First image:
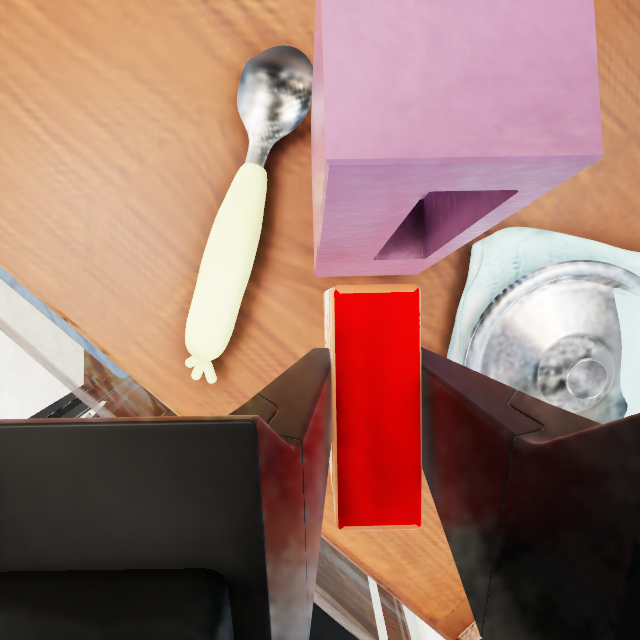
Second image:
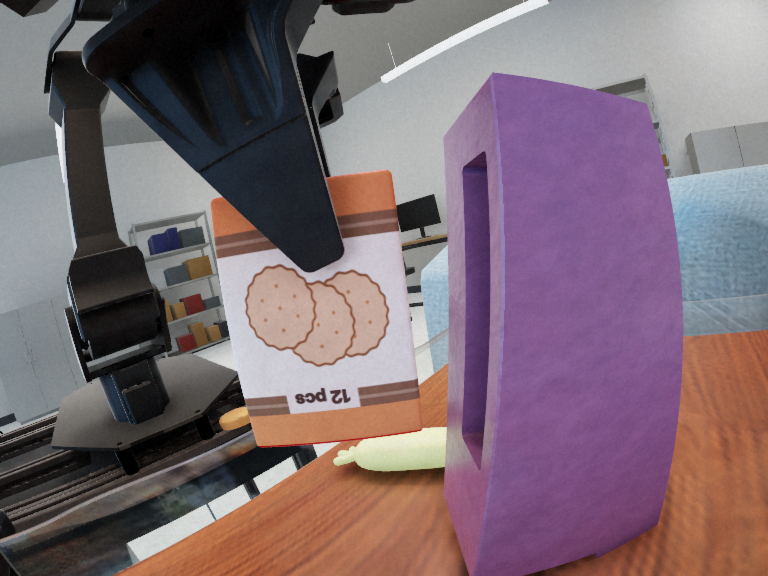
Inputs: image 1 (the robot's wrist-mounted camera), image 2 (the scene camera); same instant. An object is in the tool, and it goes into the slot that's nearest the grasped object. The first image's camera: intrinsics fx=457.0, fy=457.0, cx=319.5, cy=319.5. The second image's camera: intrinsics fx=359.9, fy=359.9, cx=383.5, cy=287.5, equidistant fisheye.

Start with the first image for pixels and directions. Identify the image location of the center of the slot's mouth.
(425, 235)

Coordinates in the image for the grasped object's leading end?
(358, 288)

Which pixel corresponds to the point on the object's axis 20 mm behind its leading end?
(359, 361)

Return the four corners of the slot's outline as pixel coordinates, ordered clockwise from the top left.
(425, 191), (521, 189), (425, 258), (372, 260)

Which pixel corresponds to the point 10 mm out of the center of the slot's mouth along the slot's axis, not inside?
(426, 271)

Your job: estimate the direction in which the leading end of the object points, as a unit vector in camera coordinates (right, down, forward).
[-0.02, -1.00, -0.05]

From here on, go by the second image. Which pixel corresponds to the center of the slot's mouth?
(476, 317)

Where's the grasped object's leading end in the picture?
(406, 303)

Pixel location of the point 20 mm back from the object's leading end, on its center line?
(334, 313)

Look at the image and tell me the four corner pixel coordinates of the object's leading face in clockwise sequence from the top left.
(391, 167), (424, 432), (416, 407), (387, 180)

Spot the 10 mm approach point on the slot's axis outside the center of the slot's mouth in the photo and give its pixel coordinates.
(434, 320)

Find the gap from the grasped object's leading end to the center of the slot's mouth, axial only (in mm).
14.2

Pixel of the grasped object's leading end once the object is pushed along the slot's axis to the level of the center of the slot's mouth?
(456, 301)

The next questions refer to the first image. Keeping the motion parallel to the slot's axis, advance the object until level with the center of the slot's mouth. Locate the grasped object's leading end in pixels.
(356, 235)

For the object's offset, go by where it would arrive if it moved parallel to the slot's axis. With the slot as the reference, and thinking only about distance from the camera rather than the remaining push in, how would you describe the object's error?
Closer to the camera than the target

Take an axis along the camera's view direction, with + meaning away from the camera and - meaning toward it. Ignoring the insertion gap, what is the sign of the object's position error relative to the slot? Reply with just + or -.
-

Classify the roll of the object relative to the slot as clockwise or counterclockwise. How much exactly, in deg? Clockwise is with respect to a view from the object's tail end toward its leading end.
1° counterclockwise

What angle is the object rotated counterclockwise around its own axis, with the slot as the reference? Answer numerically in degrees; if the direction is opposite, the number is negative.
1

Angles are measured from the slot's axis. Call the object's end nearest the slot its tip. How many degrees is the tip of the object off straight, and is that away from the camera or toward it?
6°, toward the camera

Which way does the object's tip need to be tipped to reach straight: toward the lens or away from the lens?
Away from the lens, by 6°.
